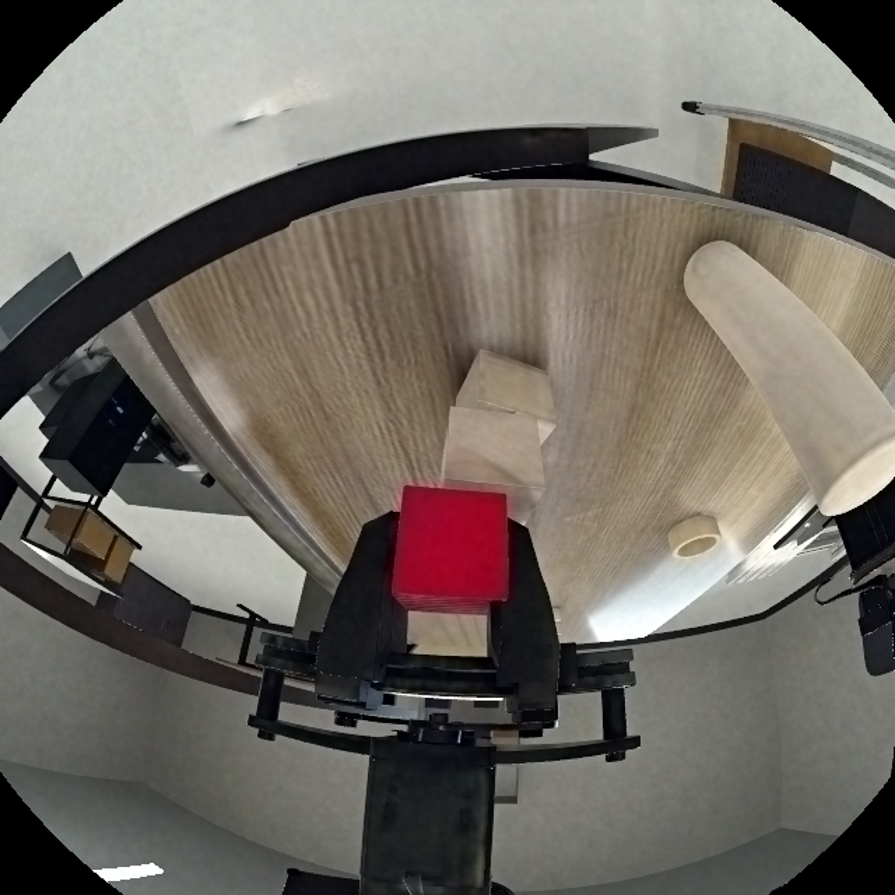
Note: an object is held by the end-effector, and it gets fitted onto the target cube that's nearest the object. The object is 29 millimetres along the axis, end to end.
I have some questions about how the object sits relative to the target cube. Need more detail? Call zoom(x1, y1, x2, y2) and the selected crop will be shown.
zoom(270, 350, 610, 690)
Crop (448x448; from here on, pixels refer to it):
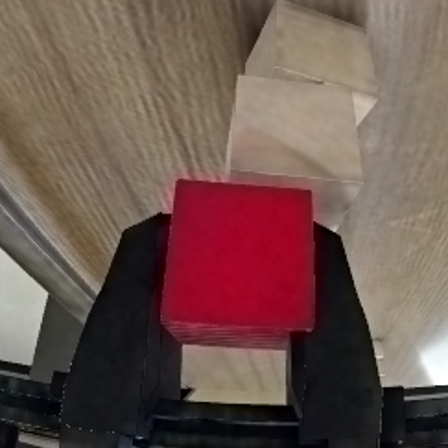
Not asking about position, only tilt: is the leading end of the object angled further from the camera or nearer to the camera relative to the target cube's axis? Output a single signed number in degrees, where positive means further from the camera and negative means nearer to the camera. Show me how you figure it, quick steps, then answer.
Leading end at (238, 211)
20 mm back along its center line: (234, 296)
If it were straight, that would be at (233, 292)
The difference has a component of 4.3 px further from the camera
At about 1.71 px/mm, that's 4.3 / 1.71 = 2.5 mm
Its rear end leans asin(2.5 / 20) = 7° that way, so its leading end points nearer to the camera
Final answer: -7
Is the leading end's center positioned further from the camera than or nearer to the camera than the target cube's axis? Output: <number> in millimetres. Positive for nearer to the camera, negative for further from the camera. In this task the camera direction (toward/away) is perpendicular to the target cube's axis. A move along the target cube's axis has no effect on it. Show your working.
Leading end at (238, 211), target cube at (285, 211)
Gap along the axis ≈ 2.9 mm
Pushed straight on, it lands at (239, 201)
Its miss has a component of 8.8 px nearer to the camera
Scale that way ≈ 2.21 px/mm
Offset = 8.8 / 2.21 = 4.0 mm
Final answer: +4.0
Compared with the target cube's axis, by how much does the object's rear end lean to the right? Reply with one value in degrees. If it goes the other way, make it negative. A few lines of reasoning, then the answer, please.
Leading end at (238, 211)
20 mm back along its center line: (234, 296)
If it were straight, that would be at (233, 292)
The difference has a component of 1.1 px to the right
At about 4.73 px/mm, that's 1.1 / 4.73 = 0.2 mm
Its rear end leans asin(0.2 / 20) = 1° that way, so its leading end points to the left
Final answer: +1
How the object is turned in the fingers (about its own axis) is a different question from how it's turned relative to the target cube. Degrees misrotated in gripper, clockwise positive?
+7°
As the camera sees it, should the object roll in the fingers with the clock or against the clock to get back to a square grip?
against the clock
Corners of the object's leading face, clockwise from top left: (175, 178), (313, 189), (288, 237), (178, 229)
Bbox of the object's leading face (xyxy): [175, 178, 313, 237]
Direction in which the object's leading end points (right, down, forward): [0.05, -0.84, 0.55]
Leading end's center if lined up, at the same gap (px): (285, 222)
